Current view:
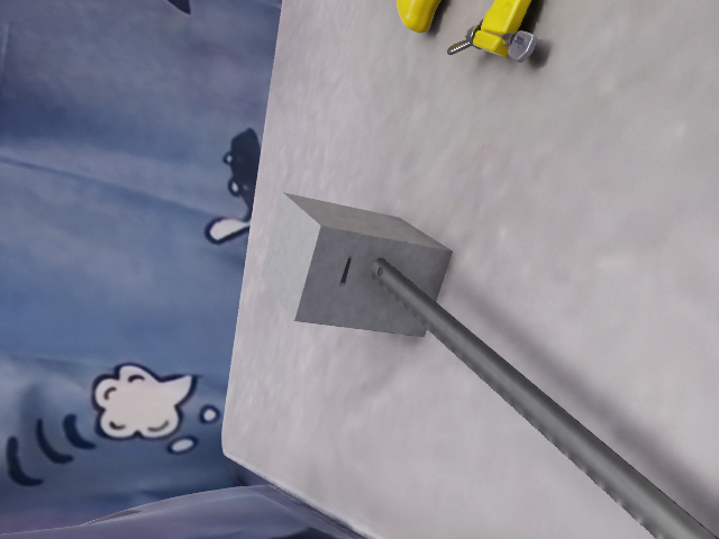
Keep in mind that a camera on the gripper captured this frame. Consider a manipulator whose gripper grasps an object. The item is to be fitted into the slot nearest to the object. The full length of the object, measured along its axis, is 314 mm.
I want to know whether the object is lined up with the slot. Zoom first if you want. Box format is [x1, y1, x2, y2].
[330, 180, 450, 300]
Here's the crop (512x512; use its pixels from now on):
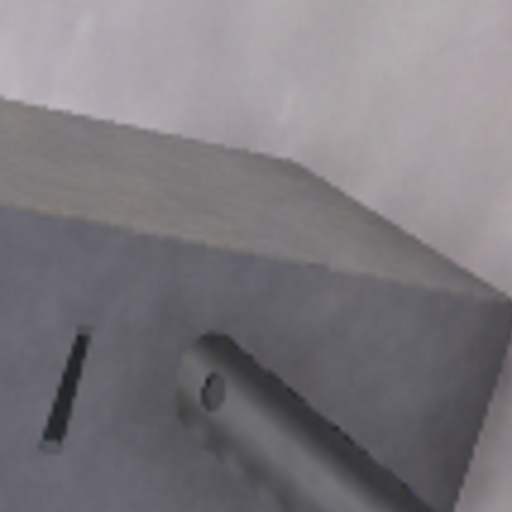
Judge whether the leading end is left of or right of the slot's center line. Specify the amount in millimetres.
6.8 mm right
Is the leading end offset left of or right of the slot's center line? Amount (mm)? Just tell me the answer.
6.8 mm right
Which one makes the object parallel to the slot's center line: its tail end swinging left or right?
Left
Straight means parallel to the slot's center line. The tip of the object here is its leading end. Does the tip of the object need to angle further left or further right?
Further right
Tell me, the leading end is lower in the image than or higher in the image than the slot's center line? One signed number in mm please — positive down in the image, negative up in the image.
-6.8
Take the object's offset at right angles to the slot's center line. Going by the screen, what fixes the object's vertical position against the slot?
Bring it lower
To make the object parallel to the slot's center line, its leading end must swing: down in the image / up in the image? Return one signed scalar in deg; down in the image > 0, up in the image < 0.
6
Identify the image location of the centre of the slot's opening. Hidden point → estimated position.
(69, 389)
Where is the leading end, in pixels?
(183, 363)
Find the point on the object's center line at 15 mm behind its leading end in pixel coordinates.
(259, 429)
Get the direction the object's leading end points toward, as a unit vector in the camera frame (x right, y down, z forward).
[-0.46, -0.42, 0.79]
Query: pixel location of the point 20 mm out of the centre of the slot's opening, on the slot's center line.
(143, 459)
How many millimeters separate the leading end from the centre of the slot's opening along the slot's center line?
13.8 mm
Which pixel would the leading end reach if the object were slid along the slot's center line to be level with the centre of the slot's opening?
(130, 318)
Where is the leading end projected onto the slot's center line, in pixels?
(119, 437)
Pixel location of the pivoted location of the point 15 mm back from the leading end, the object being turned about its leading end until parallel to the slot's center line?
(246, 416)
